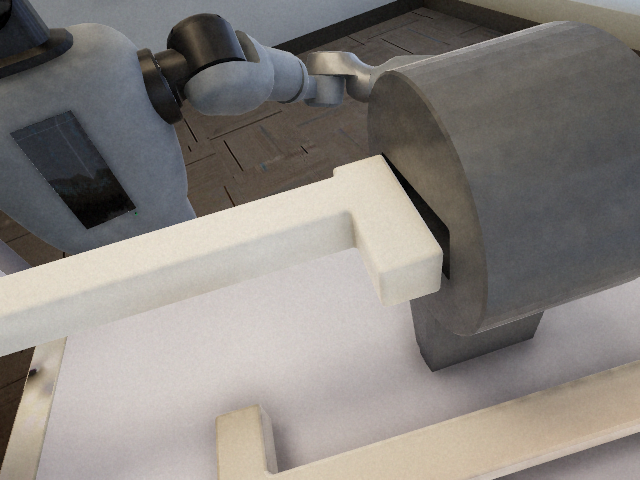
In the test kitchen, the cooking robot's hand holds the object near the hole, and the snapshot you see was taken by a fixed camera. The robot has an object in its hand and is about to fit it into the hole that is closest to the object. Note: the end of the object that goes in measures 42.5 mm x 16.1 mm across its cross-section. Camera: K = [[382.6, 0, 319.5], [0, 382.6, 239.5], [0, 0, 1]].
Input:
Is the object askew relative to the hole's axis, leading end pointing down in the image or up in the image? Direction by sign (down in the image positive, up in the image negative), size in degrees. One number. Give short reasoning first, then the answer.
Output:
Leading end at (409, 216)
50 mm back along its center line: (237, 268)
If it were straight, that would be at (238, 270)
The difference has a component of 1.9 px up in the image
At about 3.63 px/mm, that's 1.9 / 3.63 = 0.5 mm
Its back end leans asin(0.5 / 50) = 1° that way, so its leading end points down in the image
Final answer: 1
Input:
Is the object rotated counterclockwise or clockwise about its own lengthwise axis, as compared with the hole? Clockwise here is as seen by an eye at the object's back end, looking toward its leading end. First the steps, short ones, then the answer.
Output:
Across its leading end, its midline runs from (383, 172) to (443, 273)
Matched to the hole, that would run from (383, 180) to (444, 264)
So it's rolled about 8° clockwise
Final answer: clockwise
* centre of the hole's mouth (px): (411, 208)
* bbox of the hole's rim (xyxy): [381, 150, 449, 281]
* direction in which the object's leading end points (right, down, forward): [0.96, -0.29, 0.03]
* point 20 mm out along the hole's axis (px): (342, 230)
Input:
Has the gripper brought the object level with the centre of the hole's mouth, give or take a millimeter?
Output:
yes
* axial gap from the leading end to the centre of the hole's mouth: 0.7 mm
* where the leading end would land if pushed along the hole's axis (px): (411, 215)
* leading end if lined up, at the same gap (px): (409, 209)
